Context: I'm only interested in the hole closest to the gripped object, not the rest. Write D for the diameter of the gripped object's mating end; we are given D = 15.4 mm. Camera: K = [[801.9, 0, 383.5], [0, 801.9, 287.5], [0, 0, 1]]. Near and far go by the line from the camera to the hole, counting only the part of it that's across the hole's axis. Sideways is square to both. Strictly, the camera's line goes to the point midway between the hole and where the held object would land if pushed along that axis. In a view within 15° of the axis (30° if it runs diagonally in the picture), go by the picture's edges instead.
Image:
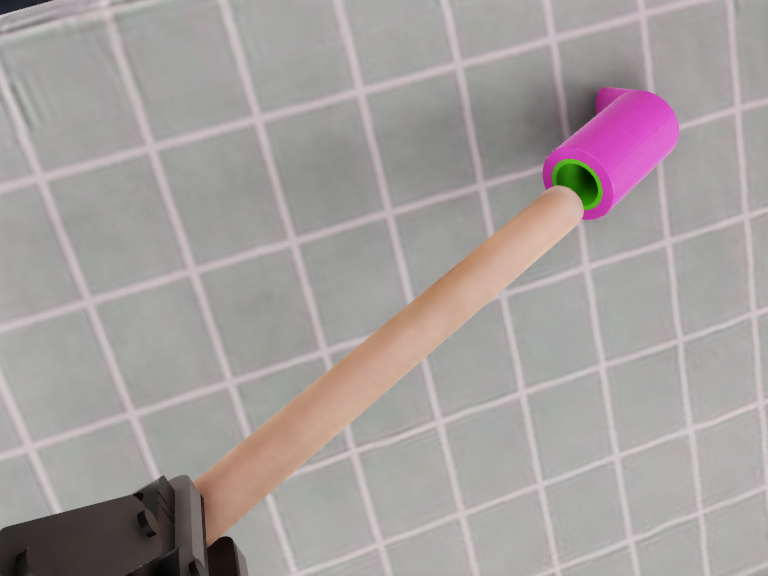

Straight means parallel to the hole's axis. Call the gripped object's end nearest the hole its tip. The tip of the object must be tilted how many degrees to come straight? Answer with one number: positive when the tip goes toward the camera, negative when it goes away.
-6°
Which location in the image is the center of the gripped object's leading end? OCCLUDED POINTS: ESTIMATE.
(569, 200)
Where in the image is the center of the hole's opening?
(576, 184)
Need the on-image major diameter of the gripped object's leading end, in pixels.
40 px
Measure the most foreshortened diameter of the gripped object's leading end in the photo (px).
25 px
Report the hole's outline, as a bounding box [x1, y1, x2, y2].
[556, 163, 598, 205]
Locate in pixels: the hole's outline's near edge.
(590, 172)
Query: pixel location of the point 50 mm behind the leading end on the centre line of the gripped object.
(470, 285)
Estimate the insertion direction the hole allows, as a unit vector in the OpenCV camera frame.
[0.66, -0.55, 0.51]
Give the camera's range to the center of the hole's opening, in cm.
28.1 cm
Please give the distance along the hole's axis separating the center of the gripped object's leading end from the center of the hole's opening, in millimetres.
7.1 mm
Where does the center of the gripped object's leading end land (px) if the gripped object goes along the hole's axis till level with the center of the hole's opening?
(581, 190)
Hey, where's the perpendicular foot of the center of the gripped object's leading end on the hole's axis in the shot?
(565, 195)
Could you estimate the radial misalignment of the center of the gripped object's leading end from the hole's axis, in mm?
2.4 mm
